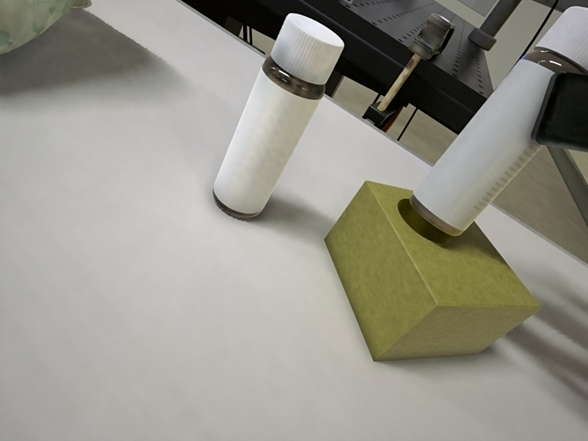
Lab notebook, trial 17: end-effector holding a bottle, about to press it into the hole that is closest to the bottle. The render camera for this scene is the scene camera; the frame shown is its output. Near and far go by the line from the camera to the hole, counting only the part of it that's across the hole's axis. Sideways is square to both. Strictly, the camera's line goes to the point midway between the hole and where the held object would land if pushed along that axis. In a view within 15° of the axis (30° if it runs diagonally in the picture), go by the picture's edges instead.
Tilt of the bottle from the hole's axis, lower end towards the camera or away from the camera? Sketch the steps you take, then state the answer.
If it were straight, the bottle would be seen about 66° from end-on
It's seen about 78° from end-on
Its top leans 78 - 66 = 12° away from the camera, so its lower end points towards the camera
Final answer: Towards
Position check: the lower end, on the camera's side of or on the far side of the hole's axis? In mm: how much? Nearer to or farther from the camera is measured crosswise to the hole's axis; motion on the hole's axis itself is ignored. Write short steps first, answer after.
Lower end at (432, 217), hole at (424, 220)
Gap along the axis ≈ 4.2 mm
Pushed straight in, it lands at (425, 225)
Its miss has a component of 2.9 px towards the camera
Scale that way ≈ 1.11 px/mm
Offset = 2.9 / 1.11 = 2.6 mm
Final answer: 2.6 mm to the camera's side
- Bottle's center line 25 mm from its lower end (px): (477, 165)
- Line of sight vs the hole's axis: 65°
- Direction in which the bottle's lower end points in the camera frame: [-0.51, 0.76, 0.40]
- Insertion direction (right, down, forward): [-0.42, 0.69, 0.59]
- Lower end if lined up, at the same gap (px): (430, 212)
